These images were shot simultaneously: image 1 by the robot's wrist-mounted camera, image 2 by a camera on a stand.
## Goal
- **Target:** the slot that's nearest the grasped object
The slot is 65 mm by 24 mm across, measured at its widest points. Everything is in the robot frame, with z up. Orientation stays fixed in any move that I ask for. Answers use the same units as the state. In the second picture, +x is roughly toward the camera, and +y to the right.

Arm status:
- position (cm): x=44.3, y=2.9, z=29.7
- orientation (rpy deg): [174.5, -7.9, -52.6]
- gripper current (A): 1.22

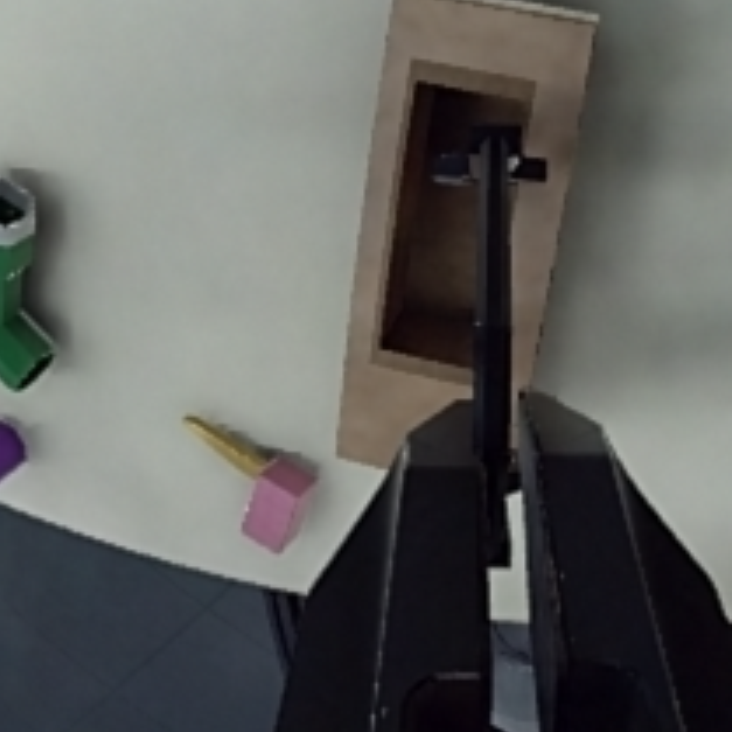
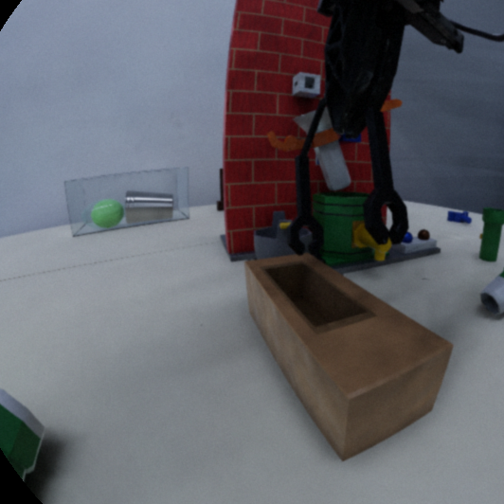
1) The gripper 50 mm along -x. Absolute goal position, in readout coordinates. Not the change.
x=39.3, y=2.9, z=29.7

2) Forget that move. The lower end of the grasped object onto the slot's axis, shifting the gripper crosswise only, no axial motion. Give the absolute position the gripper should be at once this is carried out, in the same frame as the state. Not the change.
x=44.2, y=1.3, z=29.7
